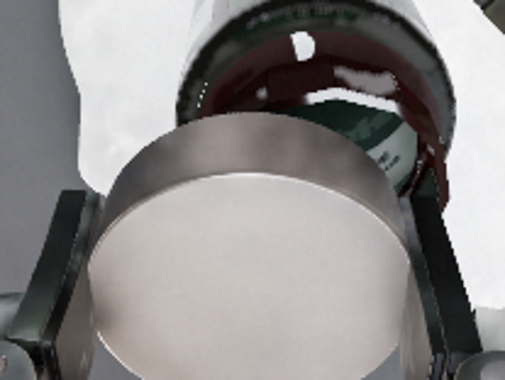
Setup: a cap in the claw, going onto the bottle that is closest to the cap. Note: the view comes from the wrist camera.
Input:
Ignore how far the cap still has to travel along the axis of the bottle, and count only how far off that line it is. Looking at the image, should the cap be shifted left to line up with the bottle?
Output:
No
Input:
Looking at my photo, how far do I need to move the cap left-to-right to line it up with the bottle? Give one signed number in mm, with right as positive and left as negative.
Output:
+14.4 mm
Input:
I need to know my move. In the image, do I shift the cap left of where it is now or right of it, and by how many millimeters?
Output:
Right of it, 14.4 mm
